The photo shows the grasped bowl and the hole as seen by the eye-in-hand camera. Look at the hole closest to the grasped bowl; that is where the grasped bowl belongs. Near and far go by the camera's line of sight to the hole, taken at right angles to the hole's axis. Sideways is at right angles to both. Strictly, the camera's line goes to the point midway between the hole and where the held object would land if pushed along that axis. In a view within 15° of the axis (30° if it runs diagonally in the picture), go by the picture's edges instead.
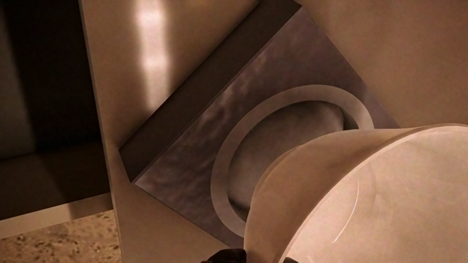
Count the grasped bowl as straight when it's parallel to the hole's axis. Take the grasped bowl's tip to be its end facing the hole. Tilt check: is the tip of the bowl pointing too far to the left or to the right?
left

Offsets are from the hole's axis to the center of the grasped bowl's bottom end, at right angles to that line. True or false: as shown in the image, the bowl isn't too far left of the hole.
False

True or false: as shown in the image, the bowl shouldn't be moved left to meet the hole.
True

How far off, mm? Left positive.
7.6 mm

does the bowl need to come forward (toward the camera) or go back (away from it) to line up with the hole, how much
back, 16.0 mm
